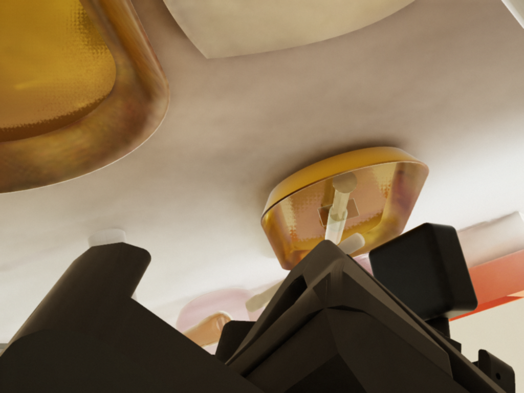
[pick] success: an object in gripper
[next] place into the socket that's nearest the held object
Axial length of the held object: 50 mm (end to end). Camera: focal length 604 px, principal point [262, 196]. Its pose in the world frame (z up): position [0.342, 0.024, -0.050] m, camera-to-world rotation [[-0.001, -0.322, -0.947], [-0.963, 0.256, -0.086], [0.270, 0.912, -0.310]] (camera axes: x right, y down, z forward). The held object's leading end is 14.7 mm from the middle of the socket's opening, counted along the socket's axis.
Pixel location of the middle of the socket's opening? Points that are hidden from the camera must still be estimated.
[222, 324]
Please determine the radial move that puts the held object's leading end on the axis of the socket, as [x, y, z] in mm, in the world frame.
[1.1, 1.5, 0.9]
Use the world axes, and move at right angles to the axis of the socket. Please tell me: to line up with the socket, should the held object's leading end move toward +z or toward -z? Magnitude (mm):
0.9 mm +z
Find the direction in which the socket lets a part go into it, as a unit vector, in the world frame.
[-0.82, 0.57, 0.06]
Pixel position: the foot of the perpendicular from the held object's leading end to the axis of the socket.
[246, 309]
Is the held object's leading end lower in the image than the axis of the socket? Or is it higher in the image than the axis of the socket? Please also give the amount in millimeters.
0.3 mm higher
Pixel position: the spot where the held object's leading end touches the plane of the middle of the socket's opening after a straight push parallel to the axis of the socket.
[226, 321]
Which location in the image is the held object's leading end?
[250, 306]
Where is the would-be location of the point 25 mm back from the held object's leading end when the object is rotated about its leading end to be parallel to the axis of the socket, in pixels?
[298, 275]
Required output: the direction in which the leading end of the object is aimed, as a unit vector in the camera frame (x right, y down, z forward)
[-0.54, 0.45, 0.71]
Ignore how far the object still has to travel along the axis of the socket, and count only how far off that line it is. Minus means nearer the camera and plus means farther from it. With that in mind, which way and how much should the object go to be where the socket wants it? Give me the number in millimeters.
-2.1 mm
